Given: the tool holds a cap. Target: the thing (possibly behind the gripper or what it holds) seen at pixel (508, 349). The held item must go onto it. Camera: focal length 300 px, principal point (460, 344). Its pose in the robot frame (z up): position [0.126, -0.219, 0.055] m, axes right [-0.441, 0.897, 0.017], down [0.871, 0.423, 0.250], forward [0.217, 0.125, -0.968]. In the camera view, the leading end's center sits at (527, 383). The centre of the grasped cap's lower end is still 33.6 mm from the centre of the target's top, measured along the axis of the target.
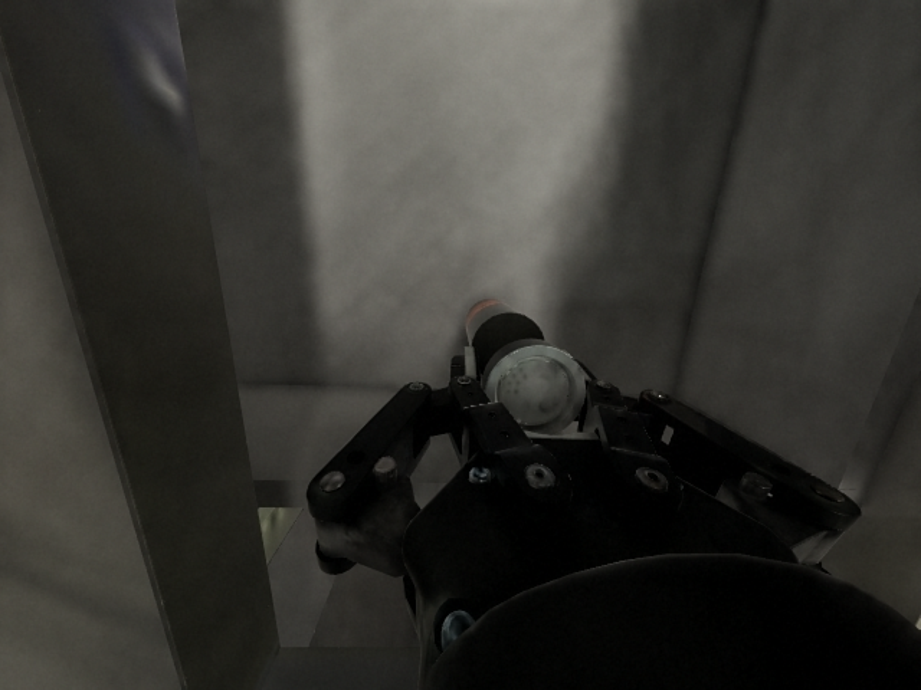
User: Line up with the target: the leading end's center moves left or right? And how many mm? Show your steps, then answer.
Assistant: Leading end at (527, 383), target at (508, 349)
Gap along the axis ≈ 33.6 mm
Pushed straight on, it lands at (513, 360)
Its miss has a component of 5.6 px right
Scale that way ≈ 1.83 px/mm
Offset = 5.6 / 1.83 = 3.1 mm
=> 3.1 mm left
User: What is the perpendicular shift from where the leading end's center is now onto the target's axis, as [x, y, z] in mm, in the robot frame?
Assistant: [-4.2, -5.5, 0.0]
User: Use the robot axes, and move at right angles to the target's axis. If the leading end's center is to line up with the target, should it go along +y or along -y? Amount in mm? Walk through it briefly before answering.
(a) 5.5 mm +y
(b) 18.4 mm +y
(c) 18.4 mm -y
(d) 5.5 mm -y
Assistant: Move right ≈ -3.1 mm, along [-0.44, 0.90, 0.00]
Move toward the bottom of the picture ≈ -6.2 mm, along [0.90, 0.44, 0.00]
y: -3.1 × 0.9 + -6.2 × 0.44 = -5.5 mm
=> d
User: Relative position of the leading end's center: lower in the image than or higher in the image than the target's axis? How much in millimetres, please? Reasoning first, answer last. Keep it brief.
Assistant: Leading end at (527, 383), target at (508, 349)
Gap along the axis ≈ 33.6 mm
Pushed straight on, it lands at (513, 360)
Its miss has a component of 11.0 px toward the bottom of the picture
Scale that way ≈ 1.76 px/mm
Offset = 11.0 / 1.76 = 6.2 mm
=> 6.2 mm lower
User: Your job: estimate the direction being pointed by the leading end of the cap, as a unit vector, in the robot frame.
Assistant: [0.00, 0.00, -1.00]
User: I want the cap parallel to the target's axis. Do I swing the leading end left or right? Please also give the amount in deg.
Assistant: 0 degrees
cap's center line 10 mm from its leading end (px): (533, 392)
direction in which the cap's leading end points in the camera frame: [-0.02, -0.25, 0.97]
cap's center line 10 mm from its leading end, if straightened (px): (533, 392)
